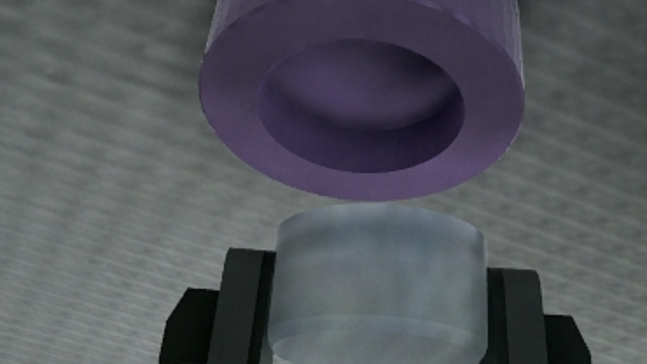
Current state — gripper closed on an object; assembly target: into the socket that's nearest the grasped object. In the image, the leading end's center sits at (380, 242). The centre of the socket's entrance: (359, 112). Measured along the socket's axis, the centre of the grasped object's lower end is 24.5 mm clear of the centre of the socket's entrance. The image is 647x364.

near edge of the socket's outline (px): (363, 39)
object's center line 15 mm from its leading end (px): (375, 344)
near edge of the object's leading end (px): (385, 203)
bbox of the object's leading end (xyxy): [276, 203, 485, 274]
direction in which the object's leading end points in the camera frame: [0.06, -0.88, 0.47]
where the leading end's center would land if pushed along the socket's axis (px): (388, 115)
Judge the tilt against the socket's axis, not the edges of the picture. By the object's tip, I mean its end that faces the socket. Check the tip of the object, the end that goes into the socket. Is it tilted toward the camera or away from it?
Toward the camera
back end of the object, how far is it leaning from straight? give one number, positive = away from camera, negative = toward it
+11.4°
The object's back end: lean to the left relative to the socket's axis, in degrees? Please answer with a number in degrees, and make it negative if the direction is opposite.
-1.2
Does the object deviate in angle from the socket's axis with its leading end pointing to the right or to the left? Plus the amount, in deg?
left, 1.2°
